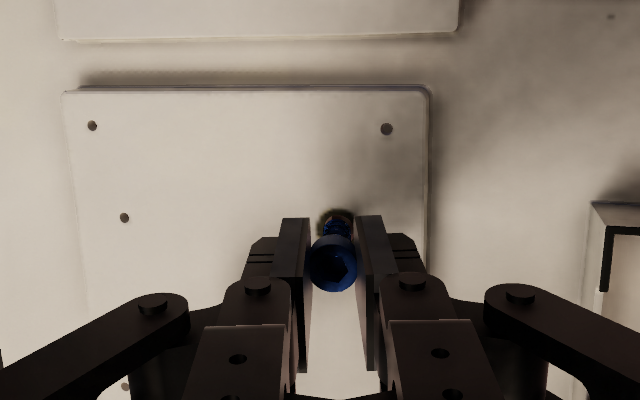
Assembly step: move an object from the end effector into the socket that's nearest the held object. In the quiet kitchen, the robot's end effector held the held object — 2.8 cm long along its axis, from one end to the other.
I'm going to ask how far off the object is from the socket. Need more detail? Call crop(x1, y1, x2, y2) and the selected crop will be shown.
crop(300, 170, 400, 270)
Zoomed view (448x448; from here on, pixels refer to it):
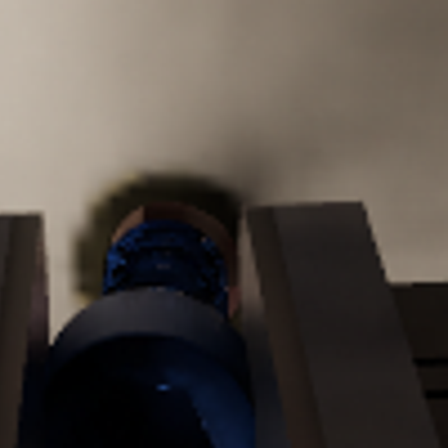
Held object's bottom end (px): (165, 275)
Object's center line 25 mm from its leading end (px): (148, 420)
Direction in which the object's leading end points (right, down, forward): [0.06, -0.27, 0.96]
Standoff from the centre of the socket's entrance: 1.0 mm
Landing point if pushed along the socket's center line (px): (169, 270)
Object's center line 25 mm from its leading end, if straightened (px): (64, 417)
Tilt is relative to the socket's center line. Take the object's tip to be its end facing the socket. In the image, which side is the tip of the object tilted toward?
Left
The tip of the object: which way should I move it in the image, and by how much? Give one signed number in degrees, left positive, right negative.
-11°
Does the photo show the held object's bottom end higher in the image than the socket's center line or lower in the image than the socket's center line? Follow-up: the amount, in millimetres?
Higher, 0.1 mm
